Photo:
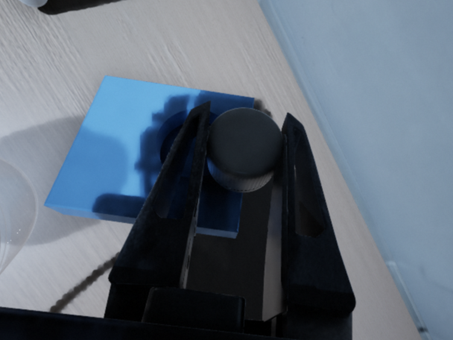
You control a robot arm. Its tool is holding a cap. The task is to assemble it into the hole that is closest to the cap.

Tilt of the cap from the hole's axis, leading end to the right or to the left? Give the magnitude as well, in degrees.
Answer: right, 1°
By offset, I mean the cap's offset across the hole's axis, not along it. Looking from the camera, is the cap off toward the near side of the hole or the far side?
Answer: Near side
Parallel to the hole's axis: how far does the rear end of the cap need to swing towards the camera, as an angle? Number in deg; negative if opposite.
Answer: -1
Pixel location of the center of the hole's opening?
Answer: (194, 141)
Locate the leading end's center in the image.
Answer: (241, 158)
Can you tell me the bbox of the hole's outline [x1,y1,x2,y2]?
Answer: [155, 109, 232, 177]
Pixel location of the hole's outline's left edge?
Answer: (155, 140)
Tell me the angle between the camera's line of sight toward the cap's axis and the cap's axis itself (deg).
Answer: 22°
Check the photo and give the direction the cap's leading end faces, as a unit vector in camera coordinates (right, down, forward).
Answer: [-0.08, 0.48, 0.88]
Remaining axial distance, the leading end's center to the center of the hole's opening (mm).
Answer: 2 mm
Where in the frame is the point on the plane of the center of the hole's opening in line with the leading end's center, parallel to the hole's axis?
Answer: (241, 160)
